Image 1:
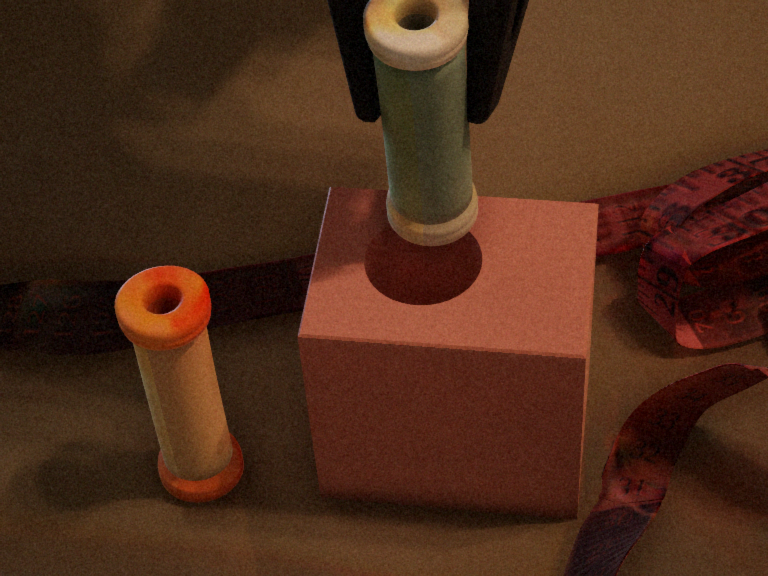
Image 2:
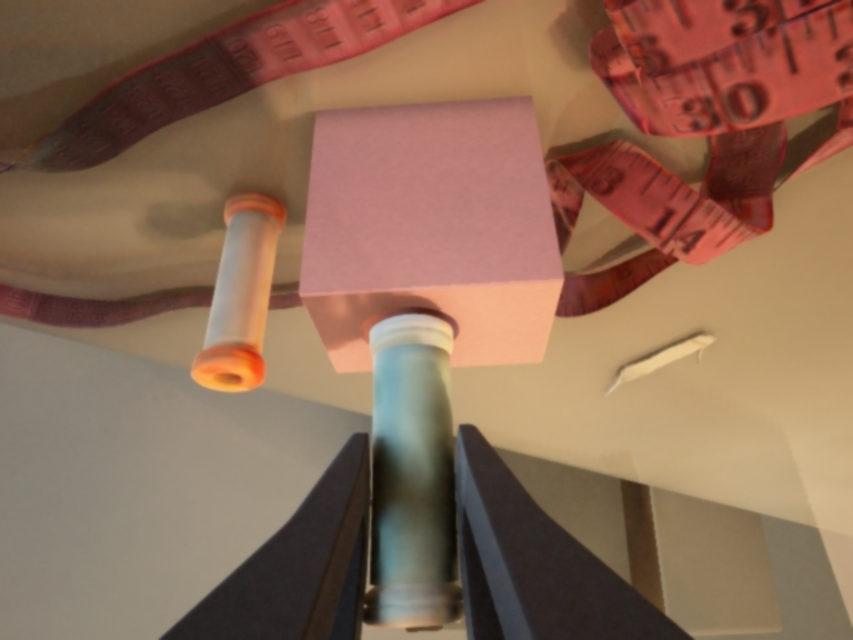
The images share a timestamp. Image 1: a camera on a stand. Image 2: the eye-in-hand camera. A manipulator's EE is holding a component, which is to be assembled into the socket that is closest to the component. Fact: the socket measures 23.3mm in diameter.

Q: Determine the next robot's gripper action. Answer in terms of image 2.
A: Tilt the component's rear end 5° toward the viewer, pivoting on its leading end. Move the component 9.0 mm away from the viewer. Then push it straight in.
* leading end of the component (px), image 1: (432,212)
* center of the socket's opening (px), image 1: (423,259)
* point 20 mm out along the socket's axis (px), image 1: (419,190)
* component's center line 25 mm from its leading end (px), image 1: (425,131)
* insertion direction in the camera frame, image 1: [0.05, 0.64, 0.76]
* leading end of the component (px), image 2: (411,329)
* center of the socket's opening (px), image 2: (409,332)
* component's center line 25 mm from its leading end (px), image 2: (412,444)
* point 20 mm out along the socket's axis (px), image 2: (411,413)
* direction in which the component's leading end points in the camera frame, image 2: [-0.02, -0.91, 0.41]
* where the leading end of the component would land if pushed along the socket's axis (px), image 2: (410,312)
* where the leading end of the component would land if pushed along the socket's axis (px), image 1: (433,226)

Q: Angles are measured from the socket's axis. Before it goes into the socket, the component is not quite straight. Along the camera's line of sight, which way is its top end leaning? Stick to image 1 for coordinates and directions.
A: Toward the camera

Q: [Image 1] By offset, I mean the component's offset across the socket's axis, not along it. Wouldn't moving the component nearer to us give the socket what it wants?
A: Yes
